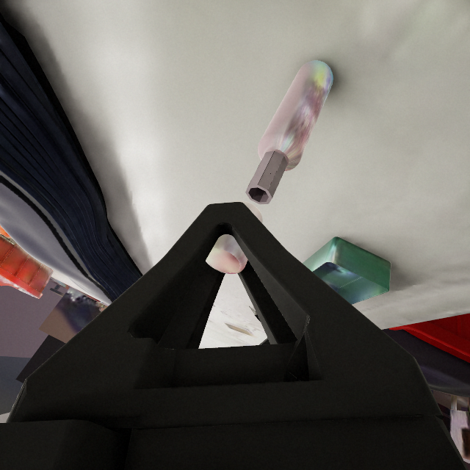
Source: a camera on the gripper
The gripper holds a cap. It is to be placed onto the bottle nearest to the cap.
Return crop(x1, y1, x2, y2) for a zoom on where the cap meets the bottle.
crop(170, 170, 300, 300)
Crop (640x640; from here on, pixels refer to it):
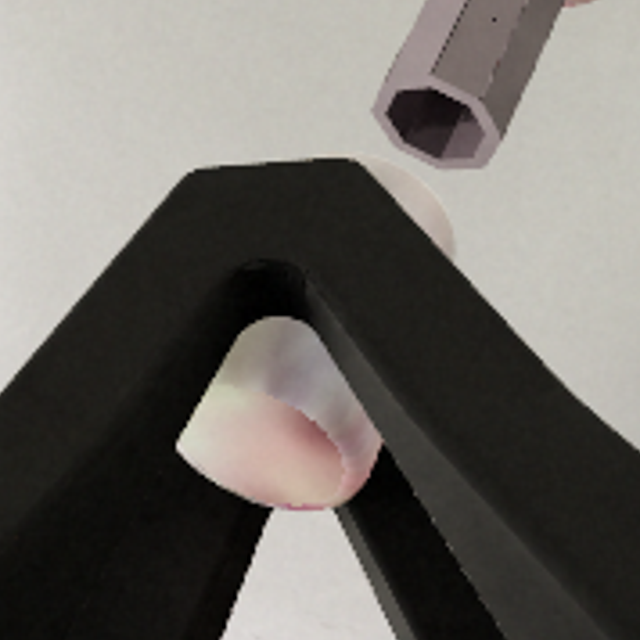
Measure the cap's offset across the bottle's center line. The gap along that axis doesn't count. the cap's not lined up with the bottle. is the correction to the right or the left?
to the right
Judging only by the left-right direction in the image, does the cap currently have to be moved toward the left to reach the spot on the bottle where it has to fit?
No
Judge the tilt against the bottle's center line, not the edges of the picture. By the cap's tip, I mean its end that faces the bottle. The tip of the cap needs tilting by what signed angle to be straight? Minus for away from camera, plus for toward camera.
+12°
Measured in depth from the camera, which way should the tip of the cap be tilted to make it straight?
Toward the camera
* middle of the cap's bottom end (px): [366, 222]
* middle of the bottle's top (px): [435, 124]
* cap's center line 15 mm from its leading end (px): [308, 343]
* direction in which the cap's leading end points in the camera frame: [0.33, -0.69, 0.64]
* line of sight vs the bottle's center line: 52°
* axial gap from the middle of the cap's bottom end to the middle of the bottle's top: 13 mm
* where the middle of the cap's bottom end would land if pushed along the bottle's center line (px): [418, 117]
